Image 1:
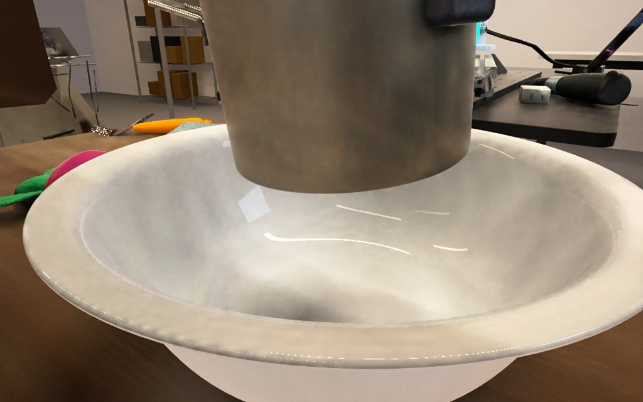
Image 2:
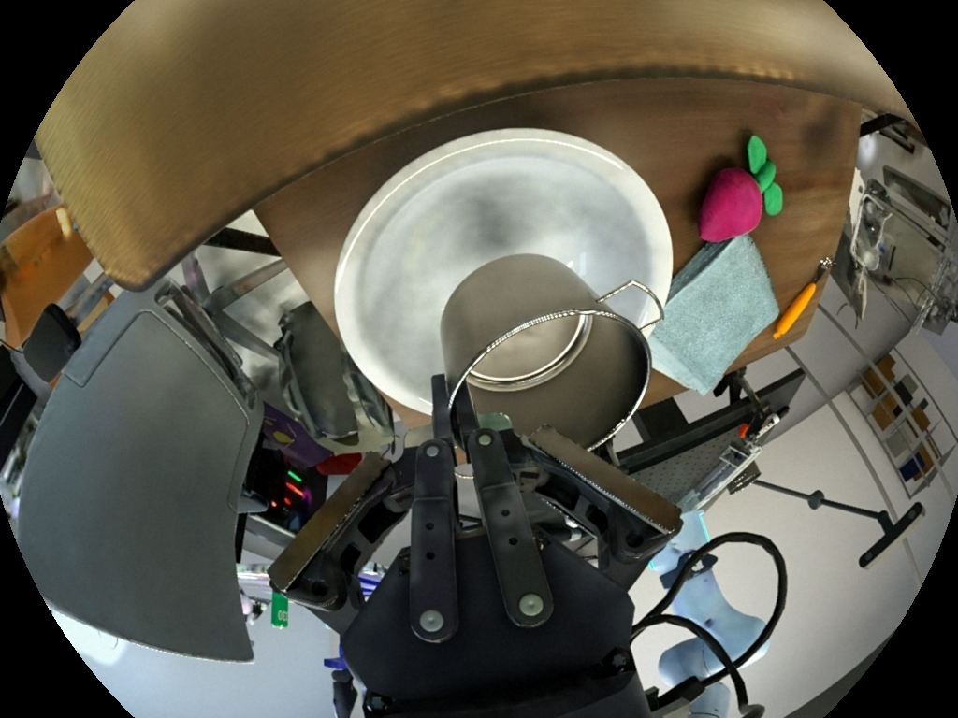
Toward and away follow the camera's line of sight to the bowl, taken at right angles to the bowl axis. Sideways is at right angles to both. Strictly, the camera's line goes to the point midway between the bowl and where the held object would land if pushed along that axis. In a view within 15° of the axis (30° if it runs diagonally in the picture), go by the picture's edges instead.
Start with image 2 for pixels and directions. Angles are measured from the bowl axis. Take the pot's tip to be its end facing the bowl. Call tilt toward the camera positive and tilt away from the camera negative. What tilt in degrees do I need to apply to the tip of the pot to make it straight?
+5.2°
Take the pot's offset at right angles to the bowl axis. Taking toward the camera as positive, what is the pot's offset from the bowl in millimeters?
-2 mm
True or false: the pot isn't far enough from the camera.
False
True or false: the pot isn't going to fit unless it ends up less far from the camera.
True
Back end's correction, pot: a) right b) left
b
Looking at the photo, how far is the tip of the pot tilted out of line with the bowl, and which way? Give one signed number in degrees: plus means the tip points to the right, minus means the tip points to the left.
-4.1°
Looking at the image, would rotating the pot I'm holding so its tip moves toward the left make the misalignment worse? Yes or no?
Yes
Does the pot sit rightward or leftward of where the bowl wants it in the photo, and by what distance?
Leftward, 3 mm
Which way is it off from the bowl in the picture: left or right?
Left
